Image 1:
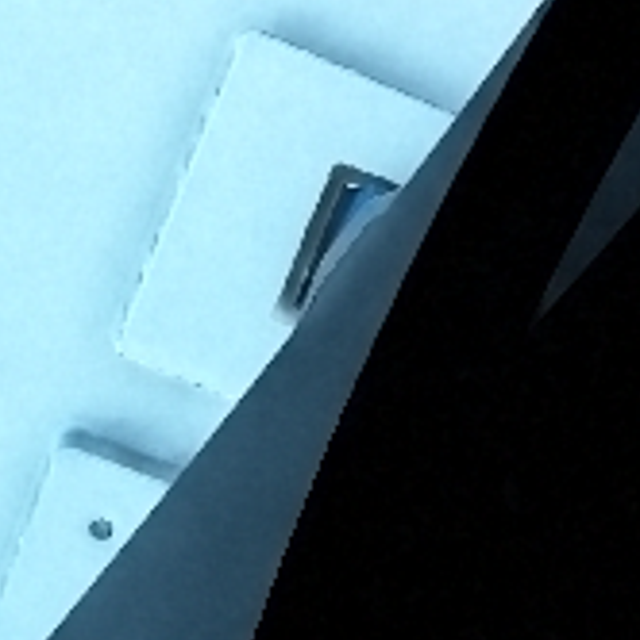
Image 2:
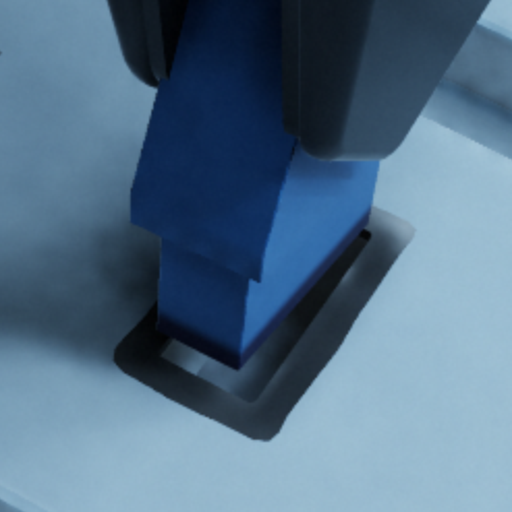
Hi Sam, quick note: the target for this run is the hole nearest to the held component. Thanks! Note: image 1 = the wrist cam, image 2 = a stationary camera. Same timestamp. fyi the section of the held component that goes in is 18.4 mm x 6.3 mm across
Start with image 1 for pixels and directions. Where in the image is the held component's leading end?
(347, 256)
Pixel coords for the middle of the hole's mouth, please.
(342, 254)
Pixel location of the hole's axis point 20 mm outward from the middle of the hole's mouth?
(370, 270)
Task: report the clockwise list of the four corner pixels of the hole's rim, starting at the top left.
(344, 181), (392, 200), (341, 326), (292, 307)
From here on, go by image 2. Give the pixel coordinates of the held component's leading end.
(267, 272)
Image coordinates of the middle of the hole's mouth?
(270, 290)
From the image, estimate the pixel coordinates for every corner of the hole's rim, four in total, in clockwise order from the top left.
(285, 189), (375, 234), (253, 406), (153, 354)
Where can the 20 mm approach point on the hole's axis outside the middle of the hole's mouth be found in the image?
(319, 72)
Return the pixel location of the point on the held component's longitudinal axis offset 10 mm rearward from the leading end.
(281, 161)
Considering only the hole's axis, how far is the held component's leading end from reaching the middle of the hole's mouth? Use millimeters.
1.5 mm
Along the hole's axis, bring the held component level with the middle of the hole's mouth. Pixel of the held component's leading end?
(264, 286)
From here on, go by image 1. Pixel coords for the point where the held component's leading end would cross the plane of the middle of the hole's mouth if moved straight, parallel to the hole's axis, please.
(345, 255)
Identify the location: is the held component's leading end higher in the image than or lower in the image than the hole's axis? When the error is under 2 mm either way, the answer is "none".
none
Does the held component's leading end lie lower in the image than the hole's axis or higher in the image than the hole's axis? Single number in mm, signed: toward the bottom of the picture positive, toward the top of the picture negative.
+0.2
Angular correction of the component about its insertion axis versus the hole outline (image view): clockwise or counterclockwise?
counterclockwise
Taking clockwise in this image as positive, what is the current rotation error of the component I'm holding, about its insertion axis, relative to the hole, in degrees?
+3°
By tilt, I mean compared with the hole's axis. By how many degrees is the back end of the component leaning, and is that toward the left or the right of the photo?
4°, toward the right.
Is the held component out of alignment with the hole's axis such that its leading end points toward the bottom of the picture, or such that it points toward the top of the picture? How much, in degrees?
up, 4°
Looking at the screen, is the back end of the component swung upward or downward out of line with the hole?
downward
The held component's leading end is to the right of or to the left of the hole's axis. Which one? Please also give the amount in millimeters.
right, 0.4 mm
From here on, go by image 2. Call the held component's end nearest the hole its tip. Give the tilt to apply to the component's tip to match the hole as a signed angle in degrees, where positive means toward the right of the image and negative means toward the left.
-4°
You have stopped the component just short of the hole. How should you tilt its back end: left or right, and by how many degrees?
Right, 4°
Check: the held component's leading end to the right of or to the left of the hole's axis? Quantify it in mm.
left, 0.5 mm
